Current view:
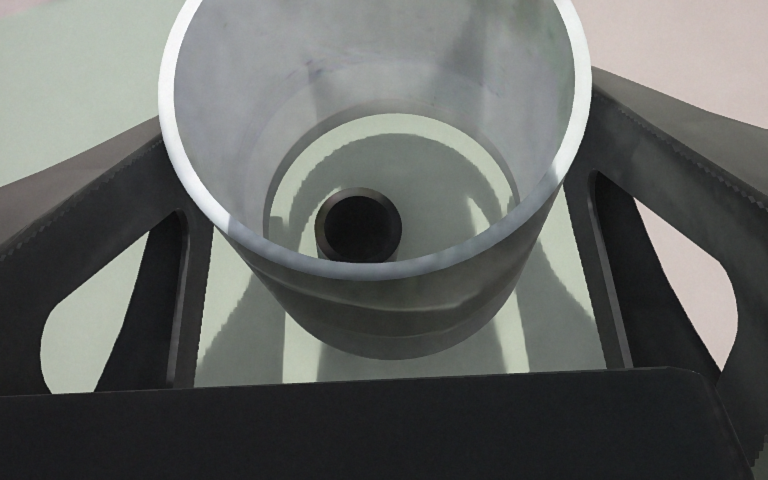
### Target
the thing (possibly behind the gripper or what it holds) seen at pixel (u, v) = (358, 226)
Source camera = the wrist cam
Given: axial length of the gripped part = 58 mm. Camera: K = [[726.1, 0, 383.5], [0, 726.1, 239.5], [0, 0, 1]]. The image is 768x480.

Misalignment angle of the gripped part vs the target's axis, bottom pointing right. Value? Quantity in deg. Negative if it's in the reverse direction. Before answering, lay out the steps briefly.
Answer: Bottom at (392, 225)
50 mm back along its center line: (375, 102)
If it were straight, that would be at (412, 96)
The difference has a component of 36.2 px left
At about 7.4 px/mm, that's 36.2 / 7.4 = 4.9 mm
Its top leans asin(4.9 / 50) = 6° that way, so its bottom points right
Answer: 6
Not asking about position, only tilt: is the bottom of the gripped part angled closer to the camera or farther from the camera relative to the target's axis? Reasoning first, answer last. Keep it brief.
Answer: If it were straight, the gripped part would be seen about 21° from end-on
It's seen about 20° from end-on
Its top leans 21 - 20 = 1° closer to the camera, so its bottom points farther from the camera
Answer: Farther
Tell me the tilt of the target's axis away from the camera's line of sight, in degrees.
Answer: 20
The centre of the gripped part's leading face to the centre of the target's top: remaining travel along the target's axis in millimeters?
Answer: 3.4 mm
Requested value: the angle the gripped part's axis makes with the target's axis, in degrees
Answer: 6
